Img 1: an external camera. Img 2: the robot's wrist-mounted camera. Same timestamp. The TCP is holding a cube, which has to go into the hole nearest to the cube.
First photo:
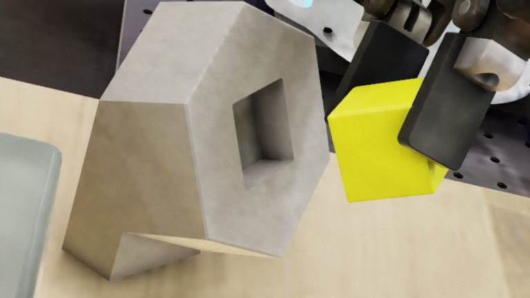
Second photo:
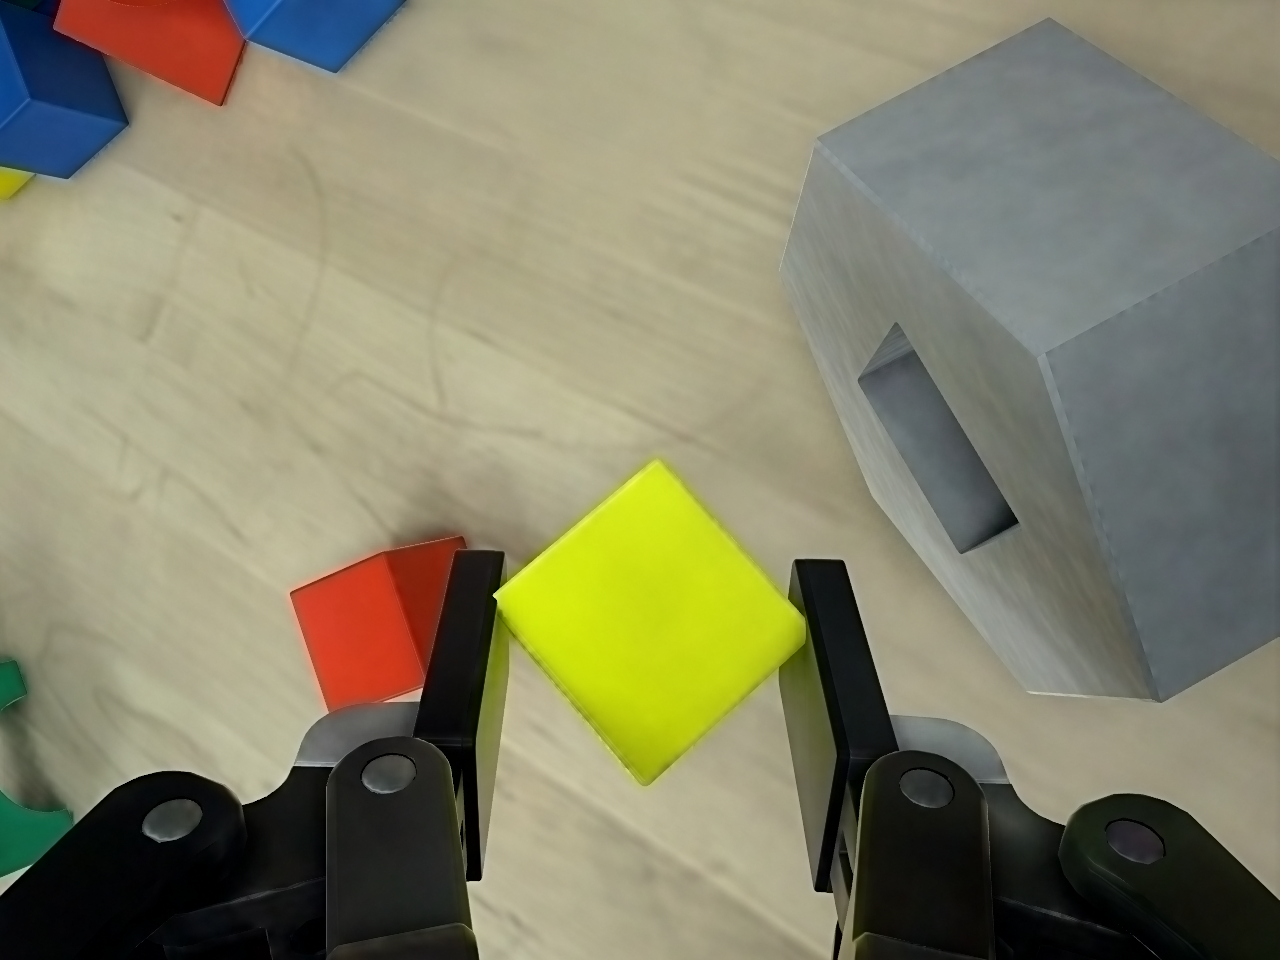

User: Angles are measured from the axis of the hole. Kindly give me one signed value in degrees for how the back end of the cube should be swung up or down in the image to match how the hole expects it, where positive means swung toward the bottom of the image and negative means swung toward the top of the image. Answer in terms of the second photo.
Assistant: -12°

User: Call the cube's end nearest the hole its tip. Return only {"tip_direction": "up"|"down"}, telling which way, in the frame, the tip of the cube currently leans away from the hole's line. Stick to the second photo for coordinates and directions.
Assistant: {"tip_direction": "up"}

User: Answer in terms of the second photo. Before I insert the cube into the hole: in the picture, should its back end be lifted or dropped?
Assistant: Lifted

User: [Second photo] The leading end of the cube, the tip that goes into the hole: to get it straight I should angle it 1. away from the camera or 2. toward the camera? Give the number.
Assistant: 2

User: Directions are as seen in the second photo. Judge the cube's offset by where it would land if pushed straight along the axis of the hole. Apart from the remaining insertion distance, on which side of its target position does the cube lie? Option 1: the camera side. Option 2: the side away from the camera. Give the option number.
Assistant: 2

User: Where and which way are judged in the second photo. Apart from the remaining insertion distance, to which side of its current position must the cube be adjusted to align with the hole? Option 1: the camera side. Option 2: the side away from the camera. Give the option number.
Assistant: 1
